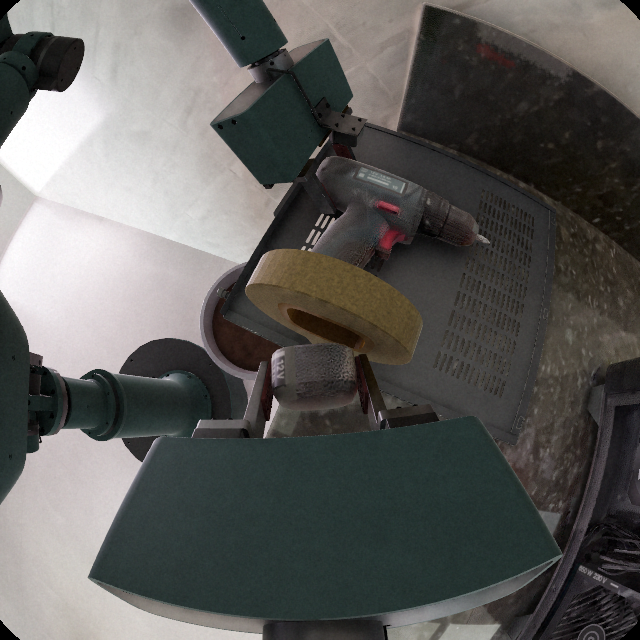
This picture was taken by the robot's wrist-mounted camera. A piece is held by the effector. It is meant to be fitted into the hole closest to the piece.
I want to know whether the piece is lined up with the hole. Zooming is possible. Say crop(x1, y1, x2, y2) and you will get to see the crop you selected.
crop(240, 290, 380, 430)
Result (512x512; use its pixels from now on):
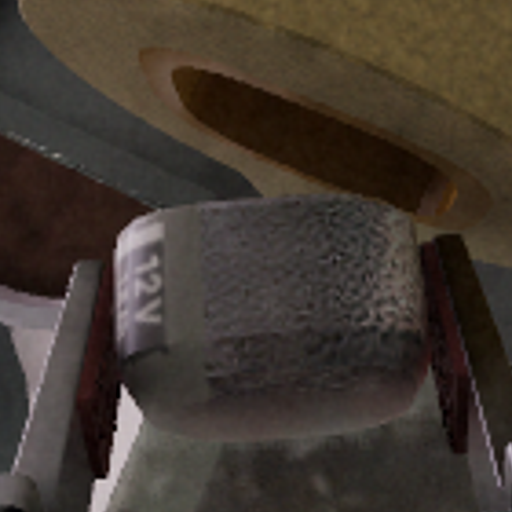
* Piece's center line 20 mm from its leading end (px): (274, 358)

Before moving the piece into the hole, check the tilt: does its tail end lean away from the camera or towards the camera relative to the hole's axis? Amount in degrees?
19 deg towards

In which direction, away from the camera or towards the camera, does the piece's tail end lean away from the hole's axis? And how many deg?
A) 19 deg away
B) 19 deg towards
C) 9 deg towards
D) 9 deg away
B
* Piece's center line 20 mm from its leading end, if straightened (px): (223, 354)
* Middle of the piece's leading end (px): (267, 253)

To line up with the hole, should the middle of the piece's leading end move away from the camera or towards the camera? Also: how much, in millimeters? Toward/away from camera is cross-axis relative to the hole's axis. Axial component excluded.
Can't tell exactly from this view: somewhere between 6.0 mm towards and 8.0 mm away. I'd look again from closer, or from another side.
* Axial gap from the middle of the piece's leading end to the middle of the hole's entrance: 21.4 mm
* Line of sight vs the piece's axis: 67 deg
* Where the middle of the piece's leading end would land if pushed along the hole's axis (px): (313, 147)
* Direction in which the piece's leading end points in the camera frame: [-0.07, -0.86, 0.50]
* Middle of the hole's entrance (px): (312, 147)
